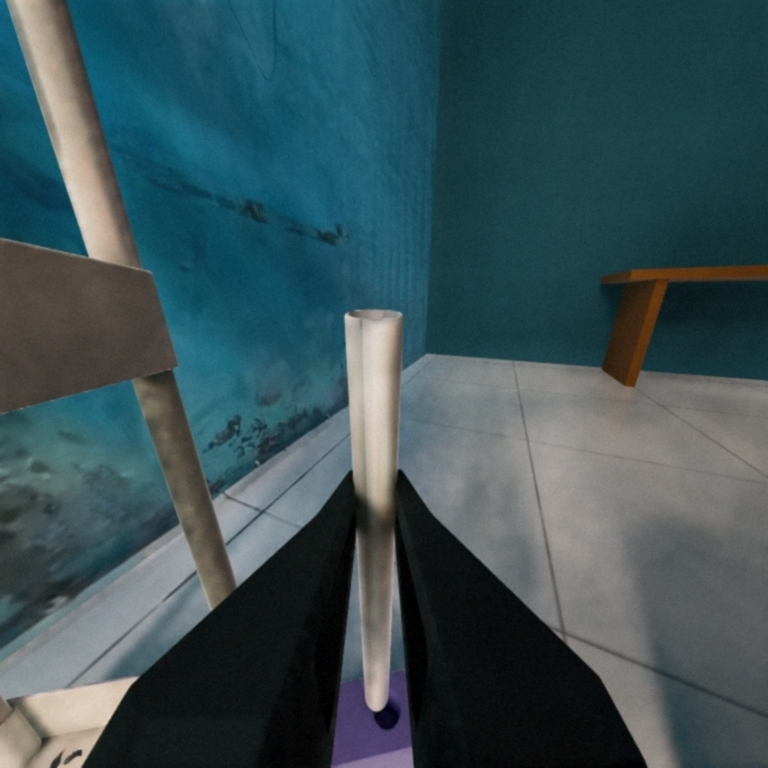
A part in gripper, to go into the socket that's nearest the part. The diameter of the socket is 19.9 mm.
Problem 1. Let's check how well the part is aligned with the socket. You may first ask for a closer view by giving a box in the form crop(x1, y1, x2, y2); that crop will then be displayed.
crop(280, 608, 440, 768)
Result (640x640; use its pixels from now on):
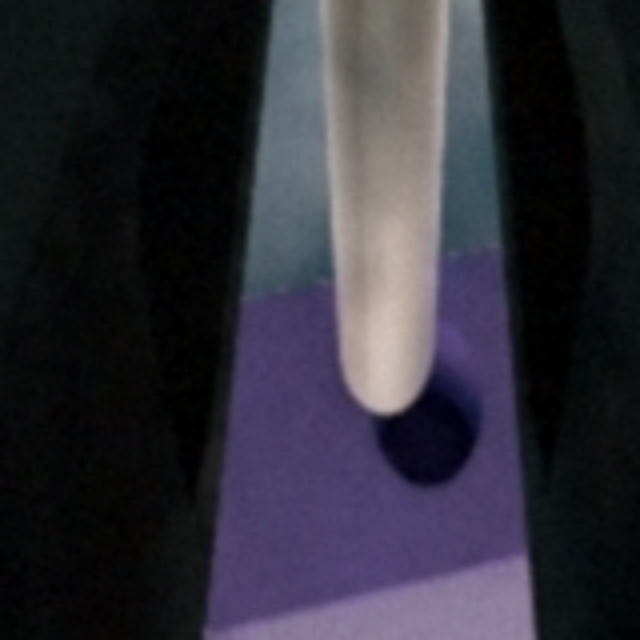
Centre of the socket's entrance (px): (426, 397)
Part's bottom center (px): (387, 340)
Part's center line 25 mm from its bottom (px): (386, 274)
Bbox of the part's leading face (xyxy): [339, 272, 434, 414]
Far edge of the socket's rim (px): (425, 316)
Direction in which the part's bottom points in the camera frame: [-0.01, 0.91, 0.42]
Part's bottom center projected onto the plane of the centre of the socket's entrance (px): (388, 423)
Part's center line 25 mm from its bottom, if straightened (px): (385, 249)

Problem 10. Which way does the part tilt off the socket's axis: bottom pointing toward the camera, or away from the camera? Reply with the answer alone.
Away

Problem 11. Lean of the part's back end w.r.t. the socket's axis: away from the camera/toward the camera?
Toward

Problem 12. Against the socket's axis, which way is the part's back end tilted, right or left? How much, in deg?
1° right

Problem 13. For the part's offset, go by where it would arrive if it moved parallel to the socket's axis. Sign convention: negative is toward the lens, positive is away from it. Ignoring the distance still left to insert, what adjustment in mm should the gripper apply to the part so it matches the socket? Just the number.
2.8
